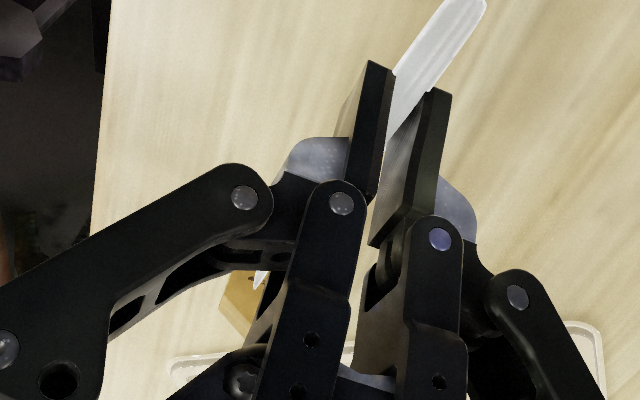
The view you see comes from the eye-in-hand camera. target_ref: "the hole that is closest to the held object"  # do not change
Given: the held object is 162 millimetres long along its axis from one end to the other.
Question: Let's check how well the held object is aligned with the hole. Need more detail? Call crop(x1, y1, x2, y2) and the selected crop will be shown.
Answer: crop(220, 230, 340, 350)
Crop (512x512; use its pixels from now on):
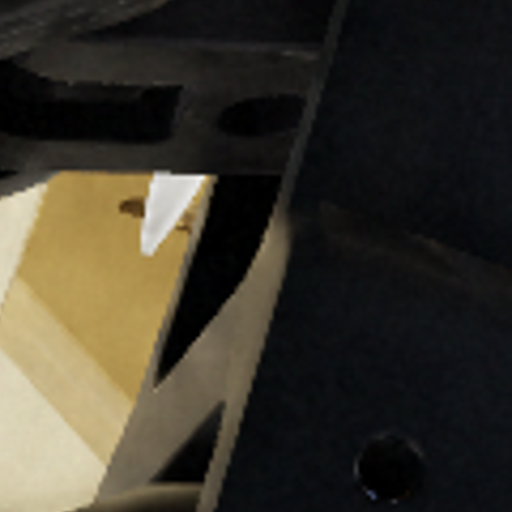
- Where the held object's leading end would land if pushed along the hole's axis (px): [226, 283]
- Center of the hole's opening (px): [239, 231]
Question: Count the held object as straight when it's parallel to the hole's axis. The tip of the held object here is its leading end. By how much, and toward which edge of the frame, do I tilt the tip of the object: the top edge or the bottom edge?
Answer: 12° toward the top edge
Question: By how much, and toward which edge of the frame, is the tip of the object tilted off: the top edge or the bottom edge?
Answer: 12° toward the bottom edge
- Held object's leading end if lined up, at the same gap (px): [244, 225]
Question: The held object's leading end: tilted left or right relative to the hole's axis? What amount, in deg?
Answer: 6° left
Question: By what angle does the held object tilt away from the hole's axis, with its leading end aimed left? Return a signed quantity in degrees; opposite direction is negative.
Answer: 6
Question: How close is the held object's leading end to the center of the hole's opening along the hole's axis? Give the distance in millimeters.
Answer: Can't tell exactly when looking along the axis: probably 0 to 26 mm. A look from the side would settle it.
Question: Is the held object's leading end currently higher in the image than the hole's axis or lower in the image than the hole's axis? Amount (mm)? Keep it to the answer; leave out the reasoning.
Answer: 5.1 mm lower
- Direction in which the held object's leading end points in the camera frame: [-0.30, 0.49, 0.82]
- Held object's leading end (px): [231, 278]
